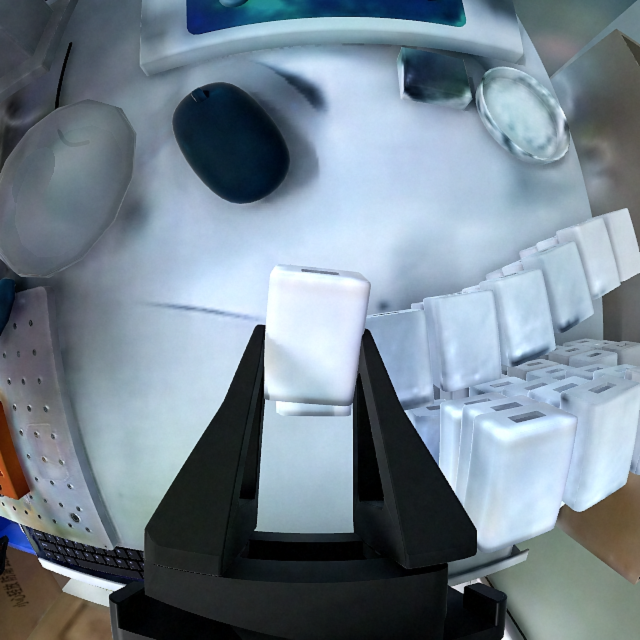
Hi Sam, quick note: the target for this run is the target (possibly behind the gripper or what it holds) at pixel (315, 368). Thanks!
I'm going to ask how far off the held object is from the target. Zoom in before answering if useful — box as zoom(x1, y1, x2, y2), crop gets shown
zoom(190, 150, 480, 440)
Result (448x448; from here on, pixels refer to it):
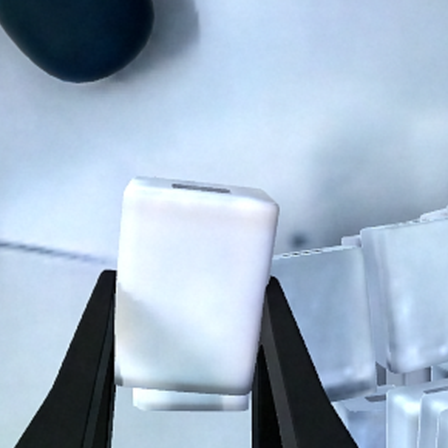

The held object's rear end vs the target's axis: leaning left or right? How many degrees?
Right, 1°

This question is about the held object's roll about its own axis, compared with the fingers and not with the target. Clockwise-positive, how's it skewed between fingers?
+3°

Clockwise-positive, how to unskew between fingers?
-3°

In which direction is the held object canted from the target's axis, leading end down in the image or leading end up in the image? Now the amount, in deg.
Up, 16°

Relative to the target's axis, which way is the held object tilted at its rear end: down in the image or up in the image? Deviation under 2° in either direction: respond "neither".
Down

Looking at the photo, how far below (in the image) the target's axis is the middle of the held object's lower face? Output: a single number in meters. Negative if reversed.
-0.021

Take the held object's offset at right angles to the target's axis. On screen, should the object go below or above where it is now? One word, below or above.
below

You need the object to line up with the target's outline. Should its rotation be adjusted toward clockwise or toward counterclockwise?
It should be adjusted toward counterclockwise.

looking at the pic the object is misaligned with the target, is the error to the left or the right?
to the left
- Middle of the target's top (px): [193, 337]
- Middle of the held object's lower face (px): [189, 268]
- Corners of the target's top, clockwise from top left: [137, 259], [247, 258], [246, 410], [141, 411]
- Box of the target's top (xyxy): [137, 258, 247, 411]

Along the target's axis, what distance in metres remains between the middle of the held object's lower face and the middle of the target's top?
Can't tell exactly from nearly end-on: probably 0.005 to 0.020 m. A side view would help.
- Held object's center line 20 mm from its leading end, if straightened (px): [189, 274]
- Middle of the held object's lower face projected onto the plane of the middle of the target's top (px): [189, 265]
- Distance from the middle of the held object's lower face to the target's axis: 0.021 m
